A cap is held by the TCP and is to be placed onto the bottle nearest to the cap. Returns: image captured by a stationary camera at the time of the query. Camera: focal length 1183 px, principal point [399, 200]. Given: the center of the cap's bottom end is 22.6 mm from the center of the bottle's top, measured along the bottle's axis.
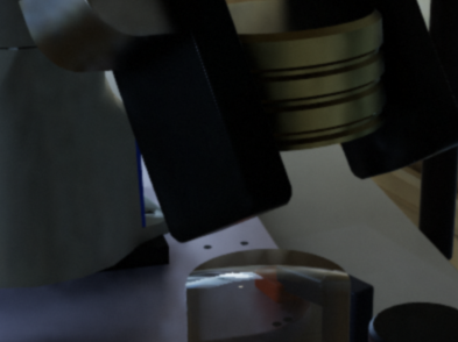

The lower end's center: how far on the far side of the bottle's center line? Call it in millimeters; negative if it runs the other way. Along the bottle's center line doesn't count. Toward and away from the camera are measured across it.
8.1
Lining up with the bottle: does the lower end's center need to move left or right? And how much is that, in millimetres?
2.3 mm left
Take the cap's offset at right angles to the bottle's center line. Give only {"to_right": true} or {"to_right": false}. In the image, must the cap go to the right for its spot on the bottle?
{"to_right": false}
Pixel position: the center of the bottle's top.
[268, 282]
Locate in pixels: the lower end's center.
[284, 123]
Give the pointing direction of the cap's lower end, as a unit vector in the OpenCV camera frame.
[0.05, 0.94, 0.33]
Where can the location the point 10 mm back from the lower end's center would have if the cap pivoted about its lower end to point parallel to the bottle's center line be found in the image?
[285, 59]
